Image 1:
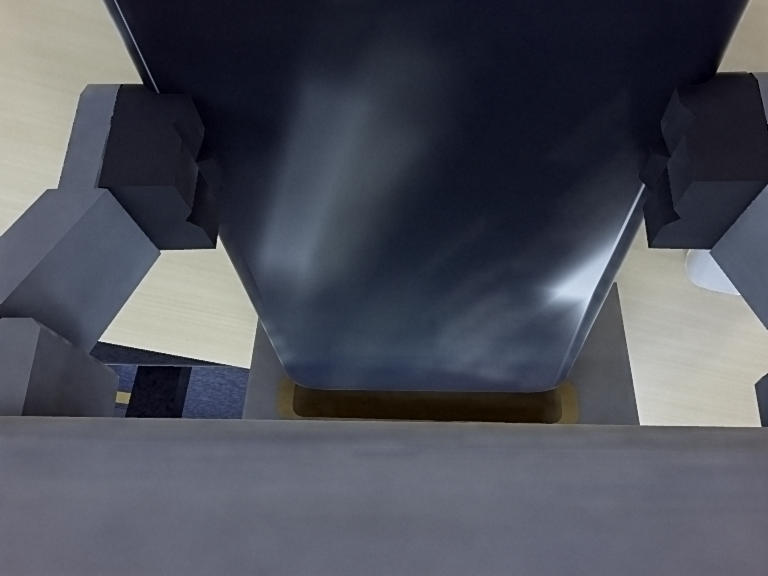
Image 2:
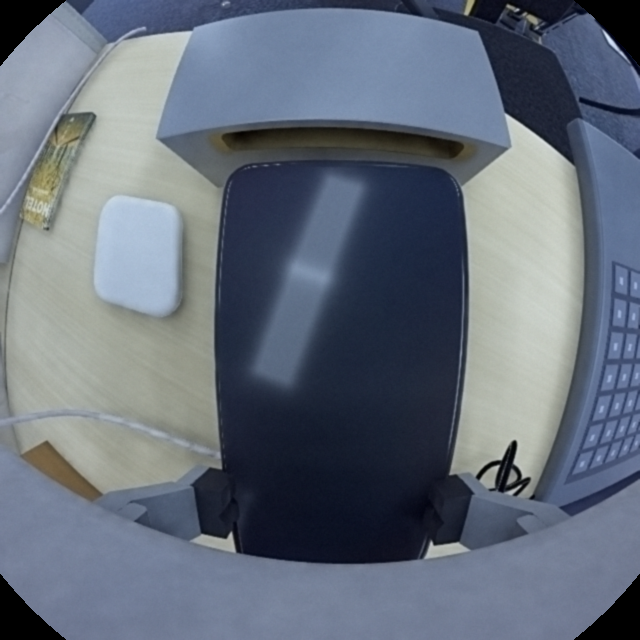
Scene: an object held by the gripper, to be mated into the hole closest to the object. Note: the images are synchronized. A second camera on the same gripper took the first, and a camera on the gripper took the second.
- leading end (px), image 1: (425, 375)
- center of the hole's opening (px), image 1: (426, 399)
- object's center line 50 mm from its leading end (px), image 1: (424, 288)
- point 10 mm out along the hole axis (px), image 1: (426, 383)
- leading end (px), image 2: (343, 164)
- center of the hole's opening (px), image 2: (343, 137)
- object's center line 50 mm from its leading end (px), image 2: (342, 331)
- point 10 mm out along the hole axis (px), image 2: (342, 166)
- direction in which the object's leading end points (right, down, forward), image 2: [0.02, -1.00, -0.02]
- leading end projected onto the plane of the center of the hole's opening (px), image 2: (344, 143)
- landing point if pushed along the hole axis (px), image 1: (425, 387)
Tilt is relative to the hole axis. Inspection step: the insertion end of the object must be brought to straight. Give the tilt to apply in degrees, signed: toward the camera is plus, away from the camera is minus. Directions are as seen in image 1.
5°
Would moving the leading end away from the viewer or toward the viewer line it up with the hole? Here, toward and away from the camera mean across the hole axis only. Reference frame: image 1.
toward
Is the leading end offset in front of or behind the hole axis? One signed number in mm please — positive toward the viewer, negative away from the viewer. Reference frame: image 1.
-3.6
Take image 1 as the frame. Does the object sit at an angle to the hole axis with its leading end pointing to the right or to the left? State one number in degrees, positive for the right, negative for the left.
1
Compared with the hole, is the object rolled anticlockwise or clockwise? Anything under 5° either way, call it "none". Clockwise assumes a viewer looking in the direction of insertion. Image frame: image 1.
none
